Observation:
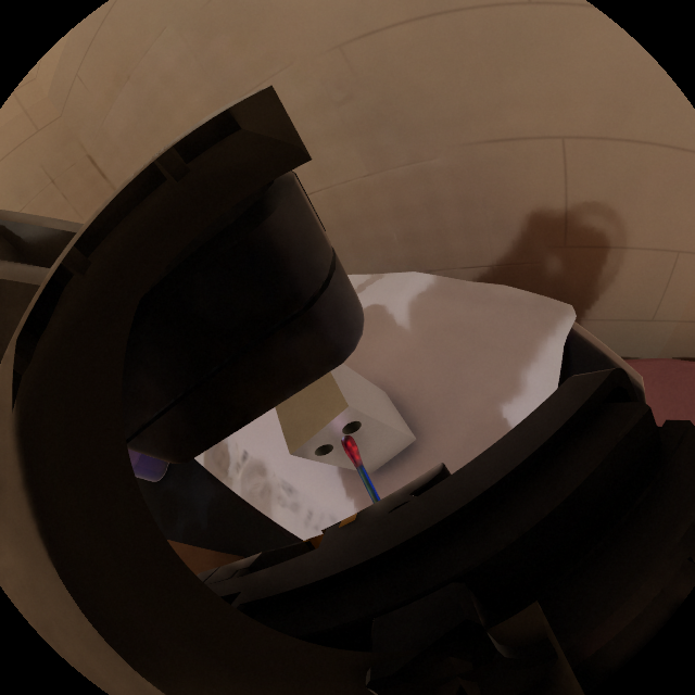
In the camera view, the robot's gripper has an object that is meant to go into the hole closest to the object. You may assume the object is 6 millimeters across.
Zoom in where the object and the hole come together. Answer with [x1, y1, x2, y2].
[300, 400, 410, 510]
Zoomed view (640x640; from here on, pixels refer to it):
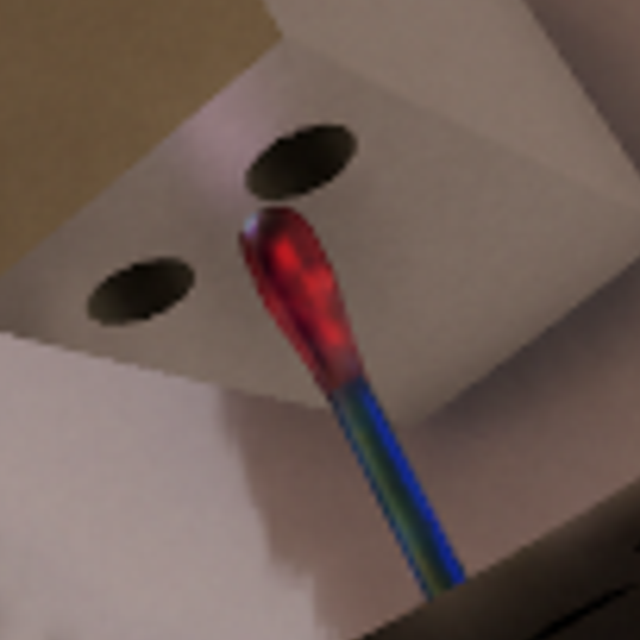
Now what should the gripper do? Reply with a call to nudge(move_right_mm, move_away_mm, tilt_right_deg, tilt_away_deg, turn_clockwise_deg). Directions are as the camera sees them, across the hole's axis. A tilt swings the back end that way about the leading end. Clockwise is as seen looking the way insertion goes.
nudge(4.5, -2.4, 1, 1, 0)
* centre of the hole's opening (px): (301,163)
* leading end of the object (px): (263,212)
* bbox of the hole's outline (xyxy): [245, 124, 356, 200]
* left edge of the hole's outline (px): (246,190)
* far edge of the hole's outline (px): (314,190)
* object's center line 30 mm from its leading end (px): (416,526)
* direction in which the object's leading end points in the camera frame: [-0.37, -0.58, 0.72]
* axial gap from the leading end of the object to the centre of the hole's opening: 1.2 mm
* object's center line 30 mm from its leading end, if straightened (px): (421,527)
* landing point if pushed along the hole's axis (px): (257,201)
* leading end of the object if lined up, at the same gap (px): (307,174)
